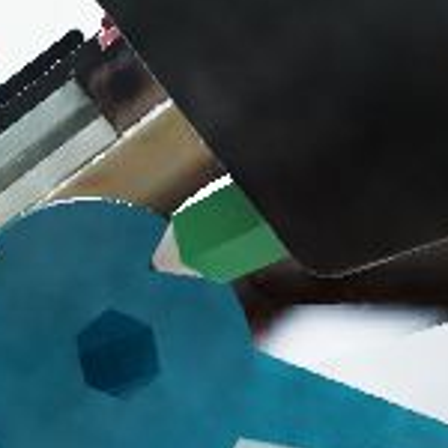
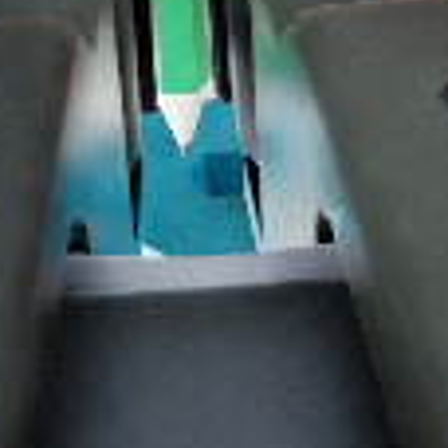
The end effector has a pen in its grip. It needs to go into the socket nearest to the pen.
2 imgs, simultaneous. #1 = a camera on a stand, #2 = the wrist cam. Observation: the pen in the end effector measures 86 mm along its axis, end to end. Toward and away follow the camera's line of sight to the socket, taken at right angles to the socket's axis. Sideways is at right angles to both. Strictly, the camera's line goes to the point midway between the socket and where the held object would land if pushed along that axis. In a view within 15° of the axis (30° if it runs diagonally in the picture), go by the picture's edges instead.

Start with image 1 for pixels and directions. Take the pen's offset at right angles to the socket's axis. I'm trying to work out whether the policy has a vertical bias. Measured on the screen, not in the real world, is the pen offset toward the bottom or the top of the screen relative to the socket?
Top
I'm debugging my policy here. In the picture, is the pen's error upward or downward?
Upward
